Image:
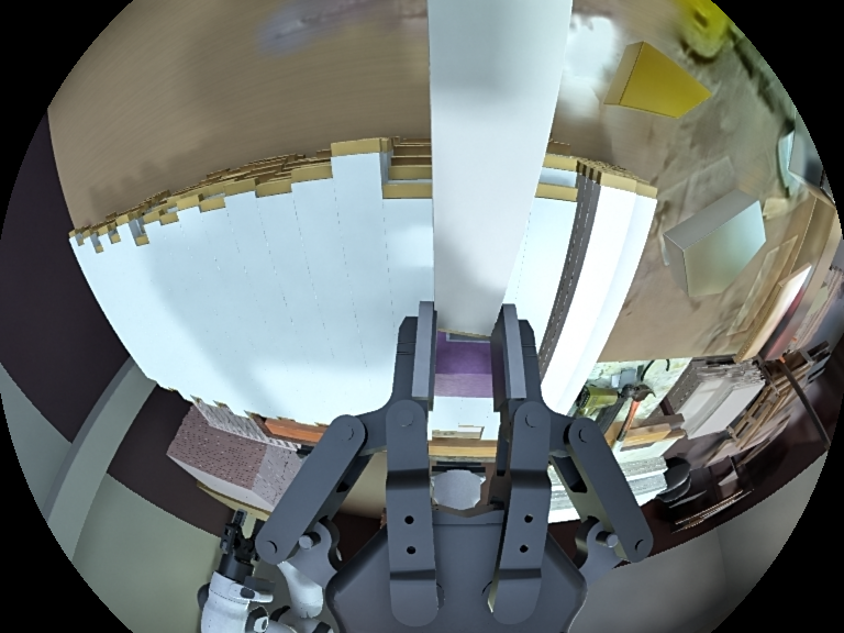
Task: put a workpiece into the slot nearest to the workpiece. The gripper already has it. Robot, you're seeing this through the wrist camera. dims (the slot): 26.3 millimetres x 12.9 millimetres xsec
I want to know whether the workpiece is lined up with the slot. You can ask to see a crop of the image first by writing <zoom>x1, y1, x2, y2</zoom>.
<zoom>380, 110, 650, 380</zoom>
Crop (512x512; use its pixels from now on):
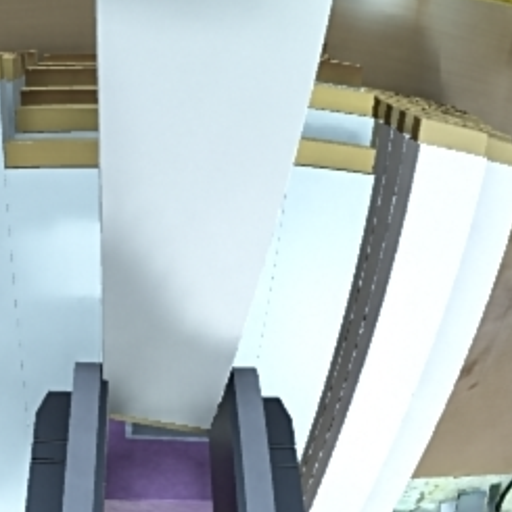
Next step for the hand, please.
Roll the workpiece 8 degrees counterclockwise, as seen from its tail end. Move the workpiece 5.8 mm right and 13.9 mm away from the camera. Then guide it straight in.
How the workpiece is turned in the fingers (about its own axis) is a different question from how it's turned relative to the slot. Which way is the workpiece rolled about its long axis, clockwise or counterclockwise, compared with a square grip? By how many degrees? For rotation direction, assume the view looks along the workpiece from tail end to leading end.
Clockwise, 9 degrees
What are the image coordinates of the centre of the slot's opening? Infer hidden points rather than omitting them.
(182, 415)
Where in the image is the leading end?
(157, 417)
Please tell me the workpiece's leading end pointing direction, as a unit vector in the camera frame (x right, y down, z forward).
[0.04, 0.52, 0.85]
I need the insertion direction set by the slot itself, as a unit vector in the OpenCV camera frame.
[0.05, 0.52, 0.86]
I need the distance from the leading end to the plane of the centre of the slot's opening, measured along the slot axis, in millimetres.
21.9 mm
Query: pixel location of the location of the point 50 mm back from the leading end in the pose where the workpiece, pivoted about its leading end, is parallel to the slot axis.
(179, 253)
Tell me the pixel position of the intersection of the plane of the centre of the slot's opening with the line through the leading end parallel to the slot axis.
(150, 458)
